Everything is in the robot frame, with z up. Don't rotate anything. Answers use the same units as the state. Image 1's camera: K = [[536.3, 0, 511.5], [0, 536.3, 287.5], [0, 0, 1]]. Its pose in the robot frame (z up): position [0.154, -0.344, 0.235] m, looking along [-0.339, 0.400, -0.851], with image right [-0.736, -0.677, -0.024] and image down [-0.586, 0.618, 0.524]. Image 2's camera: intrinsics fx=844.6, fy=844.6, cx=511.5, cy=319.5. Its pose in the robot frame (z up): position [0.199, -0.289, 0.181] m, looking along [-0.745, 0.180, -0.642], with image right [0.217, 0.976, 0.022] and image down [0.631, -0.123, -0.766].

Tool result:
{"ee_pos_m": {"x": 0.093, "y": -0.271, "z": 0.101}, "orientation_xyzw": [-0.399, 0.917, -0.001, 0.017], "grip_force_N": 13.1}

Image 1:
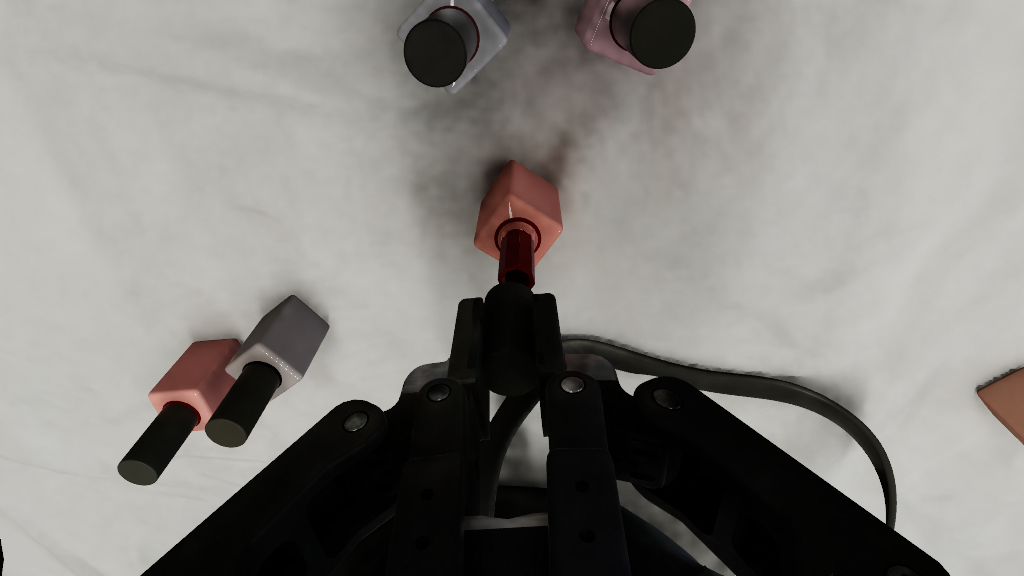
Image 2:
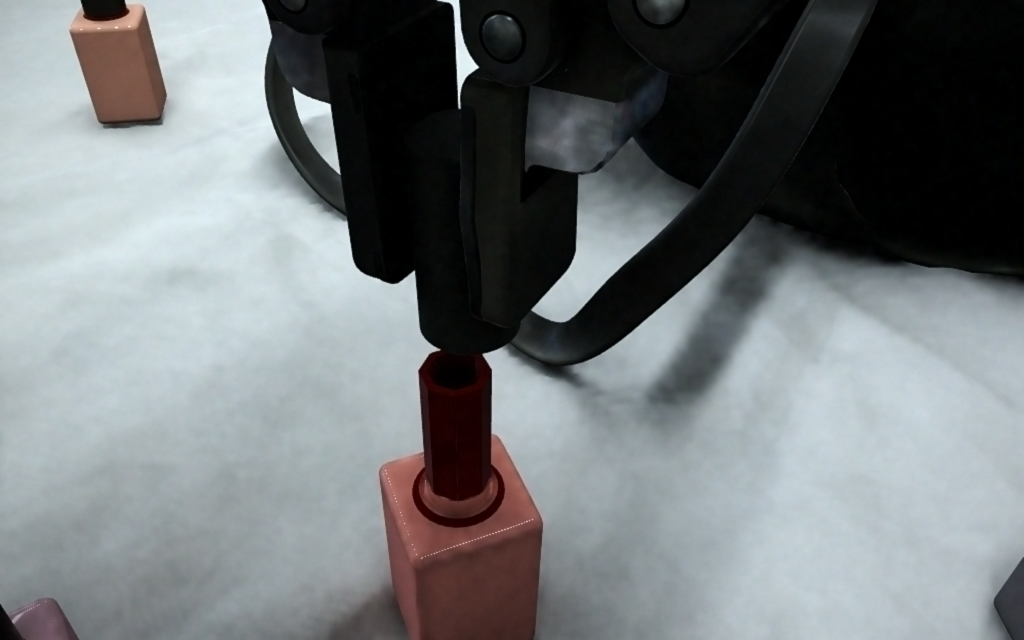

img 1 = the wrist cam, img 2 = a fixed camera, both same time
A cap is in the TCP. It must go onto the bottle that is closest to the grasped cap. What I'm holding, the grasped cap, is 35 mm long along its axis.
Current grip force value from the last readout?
13.1 N
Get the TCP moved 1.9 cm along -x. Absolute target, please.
{"x": 0.074, "y": -0.271, "z": 0.101}
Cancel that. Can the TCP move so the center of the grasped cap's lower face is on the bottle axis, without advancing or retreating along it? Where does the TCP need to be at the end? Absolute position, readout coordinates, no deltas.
{"x": 0.093, "y": -0.274, "z": 0.101}
